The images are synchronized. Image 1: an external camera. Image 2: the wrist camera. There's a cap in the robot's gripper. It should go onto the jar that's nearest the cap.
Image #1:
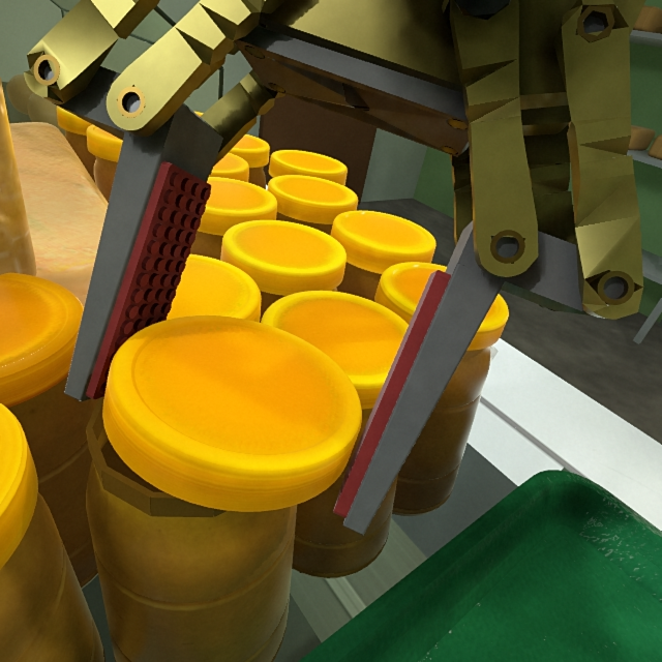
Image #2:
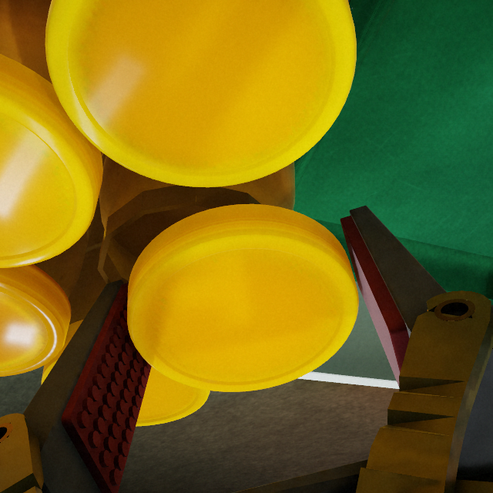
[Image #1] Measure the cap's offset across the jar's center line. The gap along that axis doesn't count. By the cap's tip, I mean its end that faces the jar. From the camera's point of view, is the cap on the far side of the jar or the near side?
The near side

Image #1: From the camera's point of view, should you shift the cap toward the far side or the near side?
The far side

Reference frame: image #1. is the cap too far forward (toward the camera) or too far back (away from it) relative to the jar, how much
too far forward, 8.0 mm

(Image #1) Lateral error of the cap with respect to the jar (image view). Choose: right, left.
Right

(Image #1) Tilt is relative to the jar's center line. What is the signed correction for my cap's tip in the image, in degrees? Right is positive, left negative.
8°

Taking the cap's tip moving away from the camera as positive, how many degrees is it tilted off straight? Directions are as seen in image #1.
-5°

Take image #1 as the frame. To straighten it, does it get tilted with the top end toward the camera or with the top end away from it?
Top toward

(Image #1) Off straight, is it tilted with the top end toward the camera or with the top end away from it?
Top away
